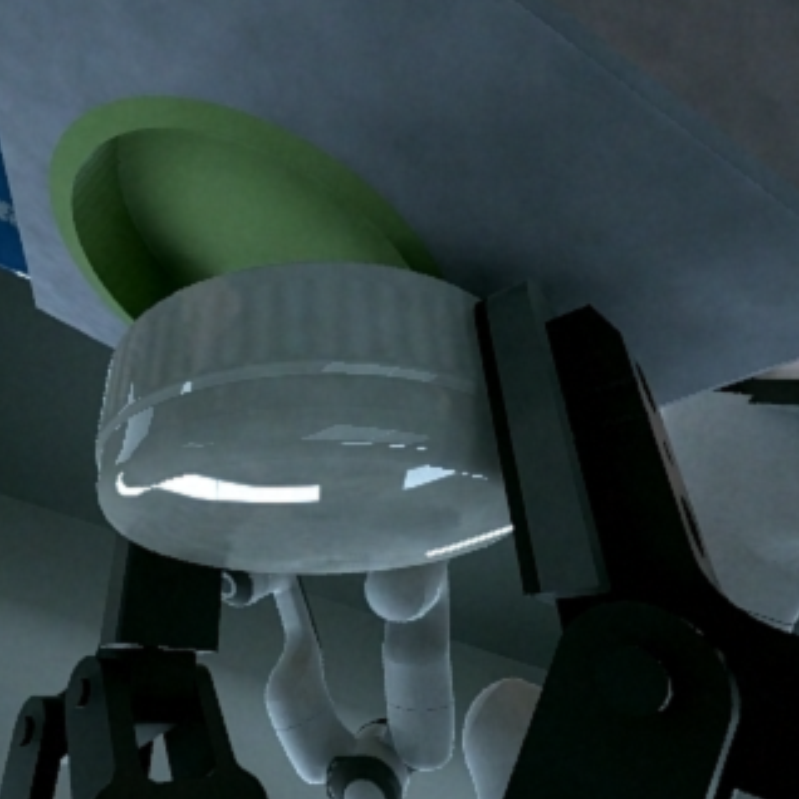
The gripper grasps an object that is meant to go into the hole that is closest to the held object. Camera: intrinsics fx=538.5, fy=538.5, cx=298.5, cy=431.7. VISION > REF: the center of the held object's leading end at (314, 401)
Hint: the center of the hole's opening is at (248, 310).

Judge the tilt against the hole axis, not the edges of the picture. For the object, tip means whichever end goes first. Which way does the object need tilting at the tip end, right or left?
Right
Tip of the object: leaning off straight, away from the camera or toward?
Away
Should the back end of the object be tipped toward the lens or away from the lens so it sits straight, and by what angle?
Away from the lens, 8°
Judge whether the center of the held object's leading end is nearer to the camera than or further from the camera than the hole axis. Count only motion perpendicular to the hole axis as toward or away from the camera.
Nearer
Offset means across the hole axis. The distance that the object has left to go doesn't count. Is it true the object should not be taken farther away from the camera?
No
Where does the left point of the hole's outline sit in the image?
(72, 219)
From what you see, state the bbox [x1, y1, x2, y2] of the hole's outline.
[72, 127, 434, 416]
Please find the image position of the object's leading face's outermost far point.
(272, 472)
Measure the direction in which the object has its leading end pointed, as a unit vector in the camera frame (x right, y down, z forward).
[-0.01, -0.89, 0.45]
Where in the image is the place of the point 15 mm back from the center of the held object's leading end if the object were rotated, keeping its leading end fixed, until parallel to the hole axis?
(282, 473)
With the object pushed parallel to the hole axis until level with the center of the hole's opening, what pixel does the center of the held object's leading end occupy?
(342, 338)
